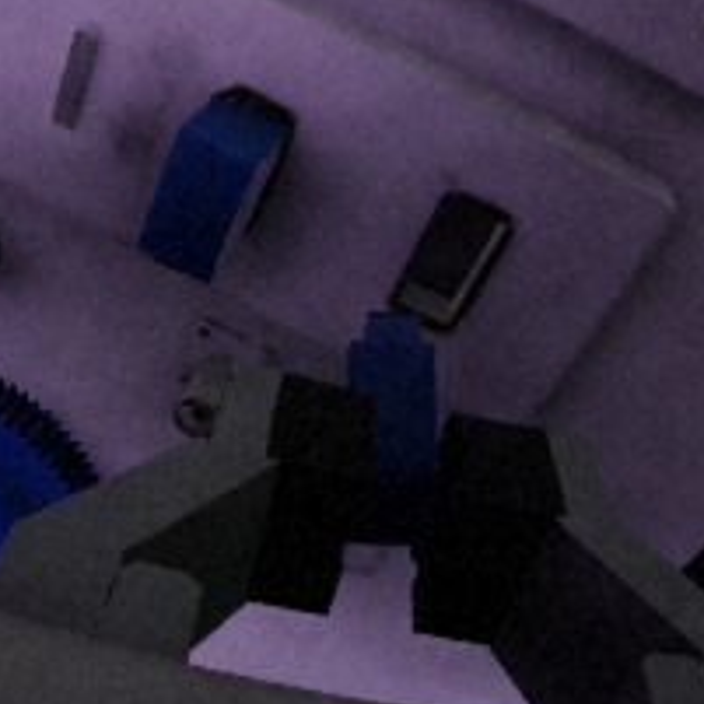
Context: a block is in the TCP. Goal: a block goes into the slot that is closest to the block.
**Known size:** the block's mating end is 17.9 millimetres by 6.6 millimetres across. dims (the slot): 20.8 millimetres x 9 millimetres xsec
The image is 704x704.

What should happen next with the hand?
Tilt the block's back end 8 deg to the left and 6 deg further from the camera, pivoting on its leading end. Turn it 24 deg clockwise, as seen from its back end. Shift the block 3.5 mm to the right. Then slide it straight in.
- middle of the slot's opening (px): (450, 266)
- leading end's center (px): (392, 374)
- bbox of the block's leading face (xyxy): [366, 309, 421, 434]
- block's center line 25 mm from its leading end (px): (390, 503)
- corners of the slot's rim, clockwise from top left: (454, 198), (508, 225), (446, 328), (395, 303)
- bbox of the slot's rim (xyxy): [395, 198, 508, 328]
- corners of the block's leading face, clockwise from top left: (367, 309), (421, 310), (416, 434), (366, 433)
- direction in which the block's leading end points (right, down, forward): [0.02, -0.38, 0.92]
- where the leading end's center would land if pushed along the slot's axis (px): (427, 261)
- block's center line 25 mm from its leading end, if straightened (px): (348, 515)
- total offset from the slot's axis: 3.5 mm
